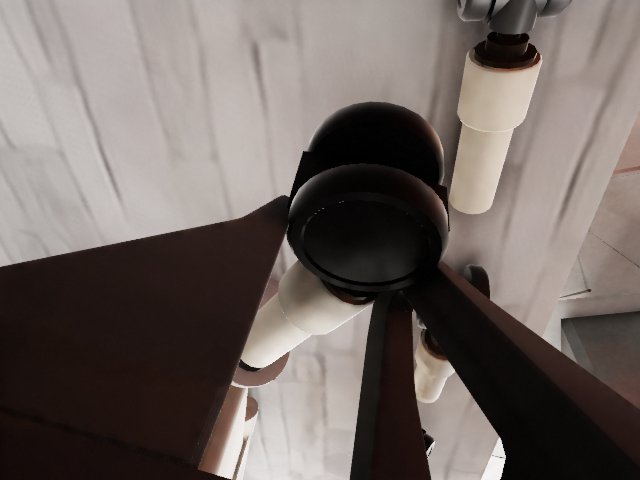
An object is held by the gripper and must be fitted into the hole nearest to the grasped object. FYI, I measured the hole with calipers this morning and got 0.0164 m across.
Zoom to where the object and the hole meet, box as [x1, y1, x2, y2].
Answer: [190, 250, 380, 440]
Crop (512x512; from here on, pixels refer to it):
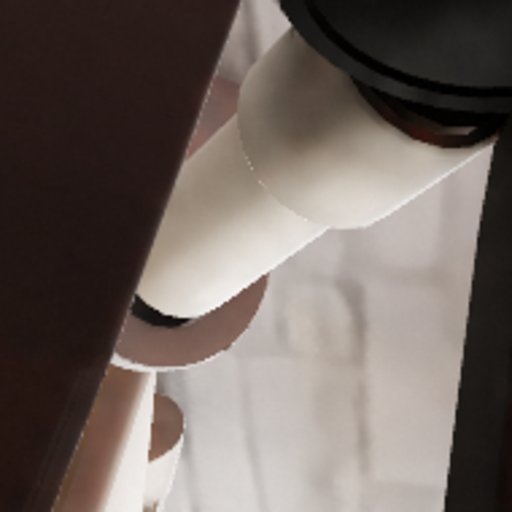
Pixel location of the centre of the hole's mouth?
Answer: (172, 263)
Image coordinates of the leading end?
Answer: (179, 255)
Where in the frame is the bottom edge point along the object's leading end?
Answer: (182, 318)
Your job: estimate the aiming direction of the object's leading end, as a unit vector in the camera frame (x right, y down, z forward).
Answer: [-0.50, 0.51, 0.70]
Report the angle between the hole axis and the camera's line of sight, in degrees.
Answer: 8
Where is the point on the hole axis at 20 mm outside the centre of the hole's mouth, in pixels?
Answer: (190, 248)
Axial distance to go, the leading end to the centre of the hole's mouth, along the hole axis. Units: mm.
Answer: Can't tell exactly from nearly end-on: about 9 to 26 mm. A side view would settle it.
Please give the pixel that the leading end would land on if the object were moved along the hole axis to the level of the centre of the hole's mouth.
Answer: (169, 263)
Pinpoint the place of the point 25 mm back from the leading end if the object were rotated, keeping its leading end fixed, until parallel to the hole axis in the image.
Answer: (206, 232)
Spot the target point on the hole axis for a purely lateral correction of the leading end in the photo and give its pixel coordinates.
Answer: (182, 254)
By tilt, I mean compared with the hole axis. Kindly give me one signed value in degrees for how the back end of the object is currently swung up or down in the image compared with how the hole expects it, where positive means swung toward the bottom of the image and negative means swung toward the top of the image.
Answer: -14°
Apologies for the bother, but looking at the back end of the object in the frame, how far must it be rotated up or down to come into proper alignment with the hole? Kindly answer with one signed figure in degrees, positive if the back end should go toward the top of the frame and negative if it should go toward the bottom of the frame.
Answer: -14°
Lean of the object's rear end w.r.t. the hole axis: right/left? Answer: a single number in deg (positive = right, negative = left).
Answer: 16
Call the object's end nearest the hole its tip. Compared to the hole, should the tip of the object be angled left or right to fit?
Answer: Right.
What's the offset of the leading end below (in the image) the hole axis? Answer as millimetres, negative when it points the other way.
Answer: 0.1
